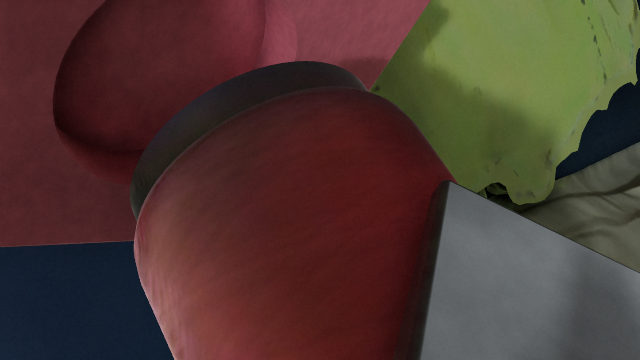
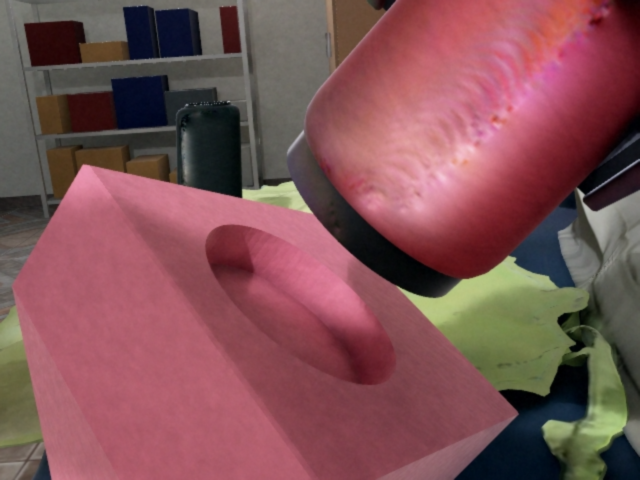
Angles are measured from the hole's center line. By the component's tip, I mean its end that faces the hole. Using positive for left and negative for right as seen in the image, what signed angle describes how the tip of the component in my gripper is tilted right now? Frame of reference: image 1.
-9°

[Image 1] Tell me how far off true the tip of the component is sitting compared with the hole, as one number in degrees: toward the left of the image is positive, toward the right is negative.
-9°

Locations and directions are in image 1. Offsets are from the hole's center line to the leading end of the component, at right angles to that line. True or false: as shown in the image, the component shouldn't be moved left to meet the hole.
False

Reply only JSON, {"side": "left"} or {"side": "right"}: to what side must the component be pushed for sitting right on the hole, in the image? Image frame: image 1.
{"side": "left"}

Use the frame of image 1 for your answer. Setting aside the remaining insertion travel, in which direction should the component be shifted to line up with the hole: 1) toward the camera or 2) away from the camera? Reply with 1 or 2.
1

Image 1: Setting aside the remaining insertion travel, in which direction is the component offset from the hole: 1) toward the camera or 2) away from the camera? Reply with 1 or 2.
2

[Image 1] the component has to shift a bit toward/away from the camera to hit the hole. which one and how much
toward, 1 mm
